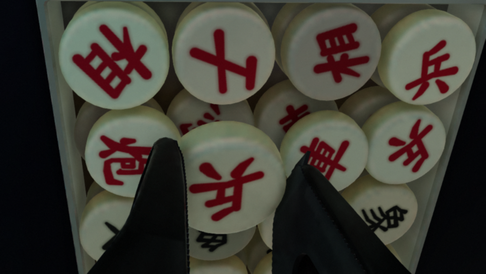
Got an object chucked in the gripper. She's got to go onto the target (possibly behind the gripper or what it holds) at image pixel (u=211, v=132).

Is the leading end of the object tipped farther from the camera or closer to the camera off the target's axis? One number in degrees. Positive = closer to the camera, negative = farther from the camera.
3.2

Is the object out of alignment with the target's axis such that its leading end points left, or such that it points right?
right

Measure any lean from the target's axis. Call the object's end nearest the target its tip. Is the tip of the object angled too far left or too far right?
Too far right

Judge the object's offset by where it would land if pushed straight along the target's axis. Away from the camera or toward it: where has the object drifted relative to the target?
Toward it

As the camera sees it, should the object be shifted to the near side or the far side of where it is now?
the far side
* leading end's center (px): [223, 167]
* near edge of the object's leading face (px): [210, 119]
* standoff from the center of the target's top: 31.9 mm
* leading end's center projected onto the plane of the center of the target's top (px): [207, 107]
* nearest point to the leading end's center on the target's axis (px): [227, 195]
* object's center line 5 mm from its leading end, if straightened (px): [226, 179]
